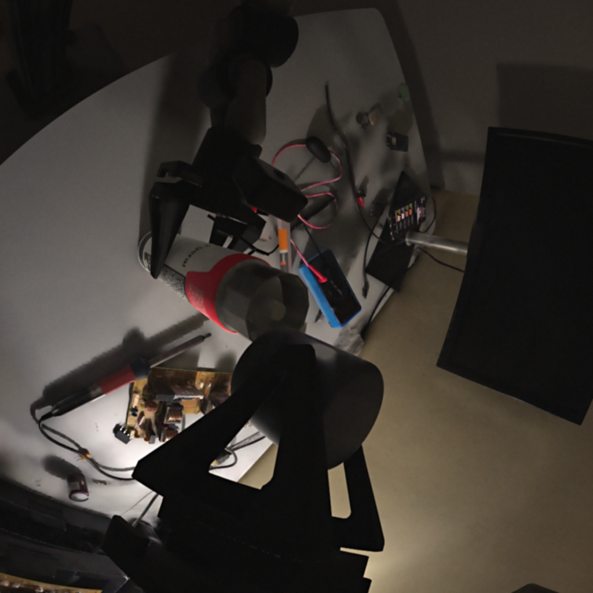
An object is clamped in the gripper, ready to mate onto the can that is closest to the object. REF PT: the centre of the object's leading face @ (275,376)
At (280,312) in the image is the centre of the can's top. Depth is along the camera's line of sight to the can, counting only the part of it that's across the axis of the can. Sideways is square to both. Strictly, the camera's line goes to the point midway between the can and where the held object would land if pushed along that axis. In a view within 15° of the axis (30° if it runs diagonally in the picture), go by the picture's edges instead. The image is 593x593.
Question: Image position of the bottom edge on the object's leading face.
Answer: (250,420)
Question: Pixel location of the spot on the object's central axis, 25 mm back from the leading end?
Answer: (308,397)
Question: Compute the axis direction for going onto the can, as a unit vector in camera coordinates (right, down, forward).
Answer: [-0.67, -0.27, 0.69]
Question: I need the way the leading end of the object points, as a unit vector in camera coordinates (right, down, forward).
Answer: [-0.67, -0.21, 0.72]
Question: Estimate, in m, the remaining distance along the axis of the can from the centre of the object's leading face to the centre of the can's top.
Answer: 0.0222 m
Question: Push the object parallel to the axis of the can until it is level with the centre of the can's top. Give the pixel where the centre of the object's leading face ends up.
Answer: (251,358)
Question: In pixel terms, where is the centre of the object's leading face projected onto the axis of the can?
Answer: (307,325)
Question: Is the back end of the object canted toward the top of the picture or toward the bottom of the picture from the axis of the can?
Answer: up
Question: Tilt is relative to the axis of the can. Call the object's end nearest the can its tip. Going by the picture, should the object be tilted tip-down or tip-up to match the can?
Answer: tip-up
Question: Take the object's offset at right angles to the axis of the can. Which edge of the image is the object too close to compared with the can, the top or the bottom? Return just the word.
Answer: bottom
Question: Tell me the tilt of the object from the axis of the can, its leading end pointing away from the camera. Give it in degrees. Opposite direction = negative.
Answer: 3
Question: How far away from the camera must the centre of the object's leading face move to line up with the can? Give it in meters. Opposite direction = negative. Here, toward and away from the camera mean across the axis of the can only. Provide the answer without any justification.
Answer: 0.0007
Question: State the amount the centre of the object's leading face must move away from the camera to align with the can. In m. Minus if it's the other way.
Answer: 0.0007
